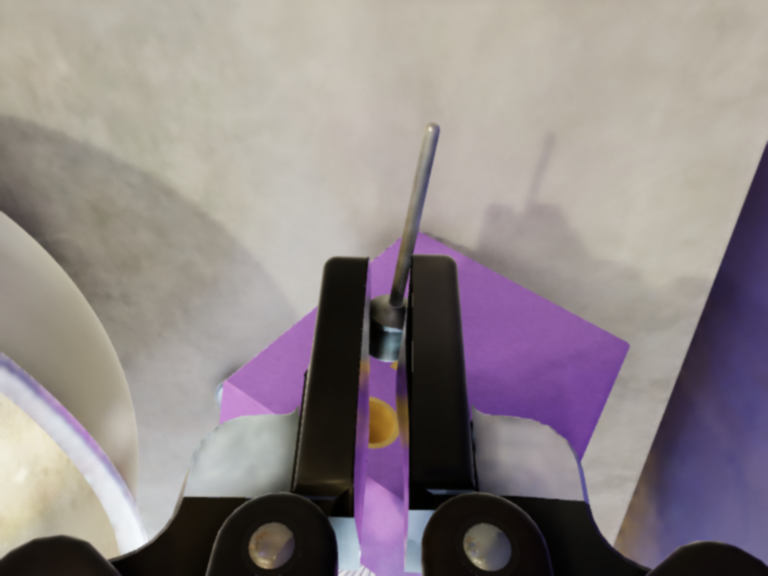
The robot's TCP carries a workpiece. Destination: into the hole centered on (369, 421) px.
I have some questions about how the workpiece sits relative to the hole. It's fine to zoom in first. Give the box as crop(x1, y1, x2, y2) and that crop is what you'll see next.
crop(130, 126, 580, 576)
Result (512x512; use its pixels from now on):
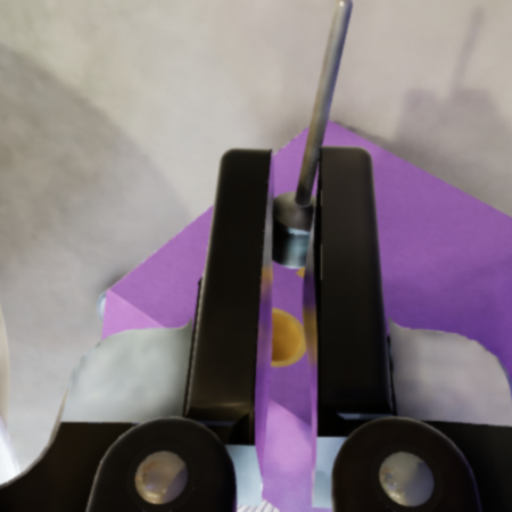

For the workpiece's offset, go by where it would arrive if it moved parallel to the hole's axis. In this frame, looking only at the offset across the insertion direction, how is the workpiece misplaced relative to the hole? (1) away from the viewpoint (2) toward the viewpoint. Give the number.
2

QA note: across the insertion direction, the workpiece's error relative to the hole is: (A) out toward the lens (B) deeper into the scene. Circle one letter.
A

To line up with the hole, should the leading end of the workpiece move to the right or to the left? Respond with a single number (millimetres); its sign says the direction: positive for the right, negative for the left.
1.2

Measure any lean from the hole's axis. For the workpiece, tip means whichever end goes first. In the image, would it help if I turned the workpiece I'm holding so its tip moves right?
No

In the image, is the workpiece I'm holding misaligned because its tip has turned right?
Yes

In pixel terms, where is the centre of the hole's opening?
(272, 336)

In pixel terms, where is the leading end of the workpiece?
(291, 252)

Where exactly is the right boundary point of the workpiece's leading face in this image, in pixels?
(315, 258)

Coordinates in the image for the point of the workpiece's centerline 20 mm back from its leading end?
(316, 135)

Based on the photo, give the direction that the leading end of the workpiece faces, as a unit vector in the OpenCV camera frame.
[-0.15, 0.78, 0.60]

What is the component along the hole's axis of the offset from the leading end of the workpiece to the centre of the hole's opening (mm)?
27.6

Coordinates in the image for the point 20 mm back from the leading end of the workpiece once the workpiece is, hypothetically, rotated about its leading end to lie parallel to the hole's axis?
(327, 140)

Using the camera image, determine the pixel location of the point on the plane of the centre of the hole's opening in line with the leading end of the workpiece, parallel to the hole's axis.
(253, 368)
